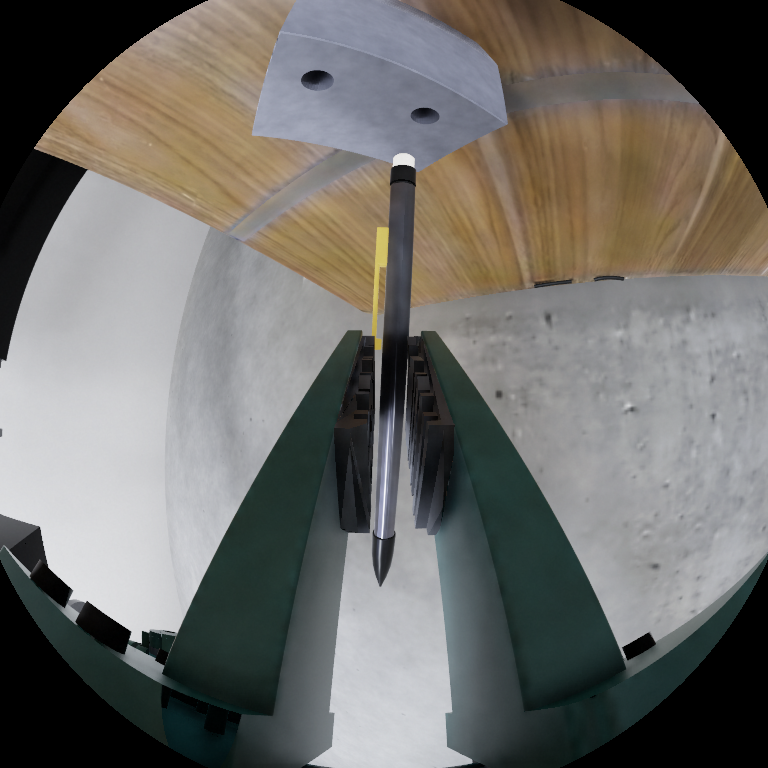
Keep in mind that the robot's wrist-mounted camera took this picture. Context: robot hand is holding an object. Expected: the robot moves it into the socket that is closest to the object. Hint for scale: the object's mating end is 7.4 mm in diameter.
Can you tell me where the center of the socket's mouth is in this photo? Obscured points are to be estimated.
(425, 116)
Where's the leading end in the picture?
(403, 157)
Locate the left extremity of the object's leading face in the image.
(393, 156)
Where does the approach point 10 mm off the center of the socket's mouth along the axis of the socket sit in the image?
(424, 138)
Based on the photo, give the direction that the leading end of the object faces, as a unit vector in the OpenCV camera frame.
[0.05, -0.97, -0.22]
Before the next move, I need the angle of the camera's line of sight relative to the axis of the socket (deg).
49
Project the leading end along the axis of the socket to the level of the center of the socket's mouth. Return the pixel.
(405, 114)
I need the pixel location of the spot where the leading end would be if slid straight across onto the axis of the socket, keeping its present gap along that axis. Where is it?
(424, 158)
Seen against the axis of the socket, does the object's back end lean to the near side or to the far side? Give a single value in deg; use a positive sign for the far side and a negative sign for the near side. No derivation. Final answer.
1
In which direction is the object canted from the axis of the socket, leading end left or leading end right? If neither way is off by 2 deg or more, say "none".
none
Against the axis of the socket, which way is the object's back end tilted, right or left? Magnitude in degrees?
0 deg
